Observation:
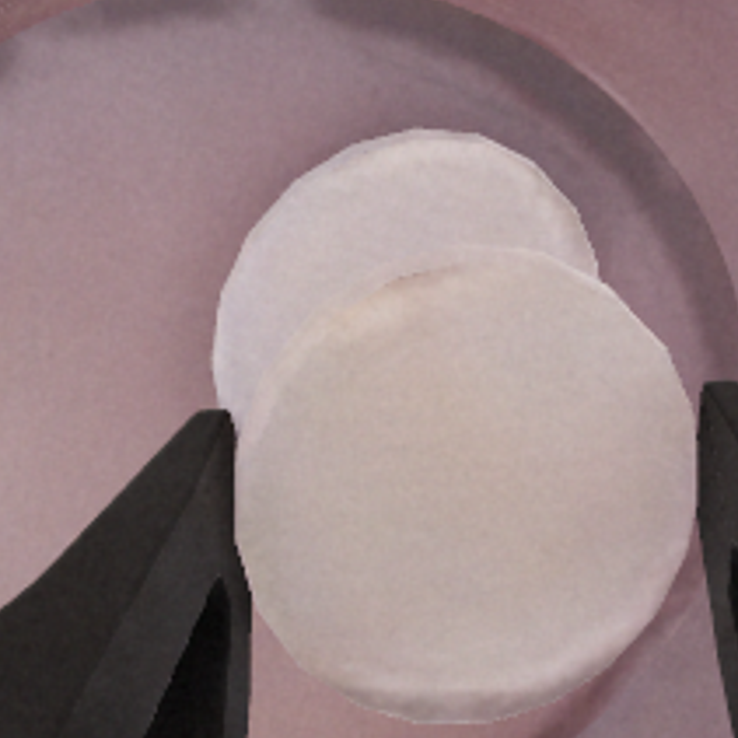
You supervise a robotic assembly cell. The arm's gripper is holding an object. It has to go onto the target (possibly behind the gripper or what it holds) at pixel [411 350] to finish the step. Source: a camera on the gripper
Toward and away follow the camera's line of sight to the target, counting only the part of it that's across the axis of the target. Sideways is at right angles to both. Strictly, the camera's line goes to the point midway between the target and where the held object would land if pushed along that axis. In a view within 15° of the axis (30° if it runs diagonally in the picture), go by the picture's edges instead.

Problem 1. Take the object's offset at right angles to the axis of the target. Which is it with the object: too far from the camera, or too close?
Too close to the camera, 3.3 mm.

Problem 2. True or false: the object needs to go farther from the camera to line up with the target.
True

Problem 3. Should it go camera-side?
No.
